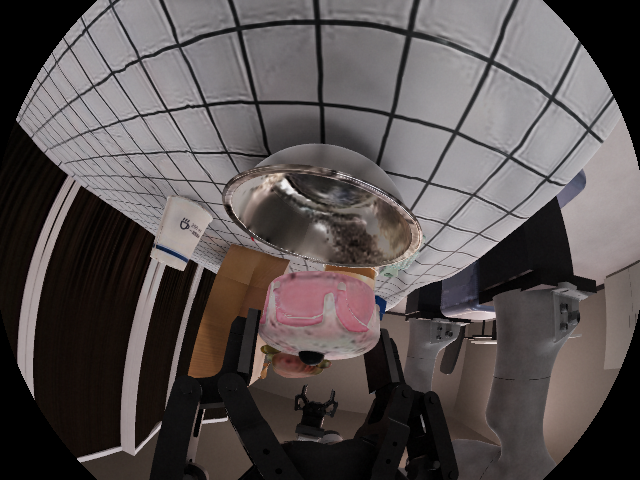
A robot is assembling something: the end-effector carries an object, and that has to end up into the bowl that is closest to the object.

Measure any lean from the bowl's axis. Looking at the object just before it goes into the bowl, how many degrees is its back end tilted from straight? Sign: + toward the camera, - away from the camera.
+13.1°

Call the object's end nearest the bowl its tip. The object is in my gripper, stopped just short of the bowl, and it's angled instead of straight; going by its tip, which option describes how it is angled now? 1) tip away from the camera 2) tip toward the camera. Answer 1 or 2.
1

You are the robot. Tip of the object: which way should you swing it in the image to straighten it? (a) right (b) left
a

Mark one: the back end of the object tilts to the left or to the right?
right

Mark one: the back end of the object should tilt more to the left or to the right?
left

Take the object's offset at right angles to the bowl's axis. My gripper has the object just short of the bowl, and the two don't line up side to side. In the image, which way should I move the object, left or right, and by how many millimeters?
Left, 12 mm
